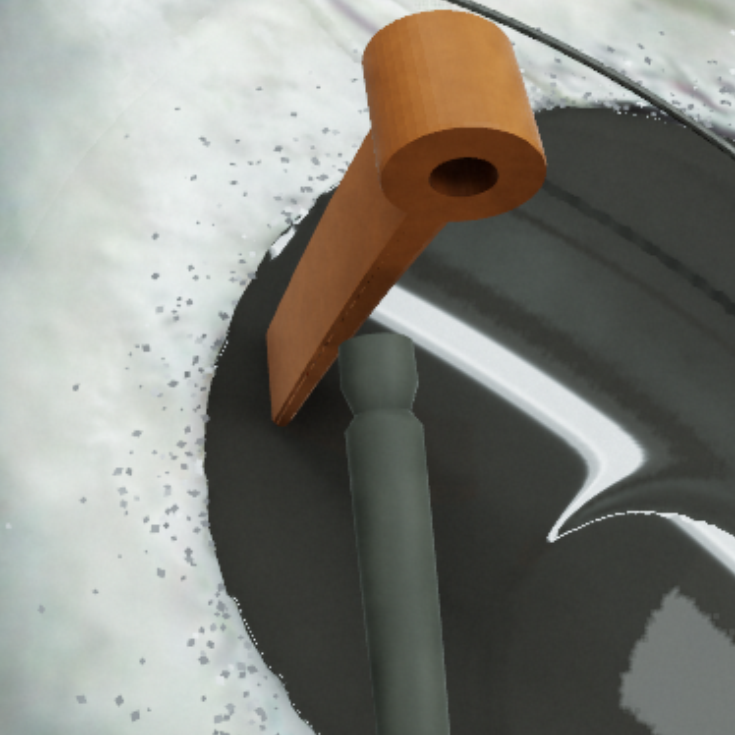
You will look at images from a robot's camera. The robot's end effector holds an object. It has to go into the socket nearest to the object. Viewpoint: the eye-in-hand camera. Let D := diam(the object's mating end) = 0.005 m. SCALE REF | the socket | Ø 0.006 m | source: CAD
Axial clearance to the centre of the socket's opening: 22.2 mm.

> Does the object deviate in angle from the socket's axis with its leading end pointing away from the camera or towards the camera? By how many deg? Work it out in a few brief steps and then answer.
If it were straight, the object would be seen about 63° from end-on
It's seen about 73° from end-on
Its back end leans 73 - 63 = 10° away from the camera, so its leading end points towards the camera
=> towards, 10 deg
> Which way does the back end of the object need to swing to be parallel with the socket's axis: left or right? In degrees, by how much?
right, 1 deg
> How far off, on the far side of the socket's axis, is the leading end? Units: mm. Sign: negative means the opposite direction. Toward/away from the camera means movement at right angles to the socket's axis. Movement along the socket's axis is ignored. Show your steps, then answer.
Leading end at [375, 344], socket at [463, 177]
Gap along the axis ≈ 22.2 mm
Pushed straight in, it lands at [348, 119]
Its miss has a component of 72.2 px towards the camera
Scale that way ≈ 7.32 px/mm
Offset = 72.2 / 7.32 = 9.9 mm
=> -9.9
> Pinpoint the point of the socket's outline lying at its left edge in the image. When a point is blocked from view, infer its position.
[428, 181]
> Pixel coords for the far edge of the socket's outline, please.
[464, 196]
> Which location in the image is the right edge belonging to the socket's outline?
[498, 175]
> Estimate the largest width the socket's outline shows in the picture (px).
70 px
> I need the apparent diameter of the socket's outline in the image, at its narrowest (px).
39 px
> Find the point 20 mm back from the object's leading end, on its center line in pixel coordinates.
[404, 636]
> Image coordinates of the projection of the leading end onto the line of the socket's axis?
[499, 387]
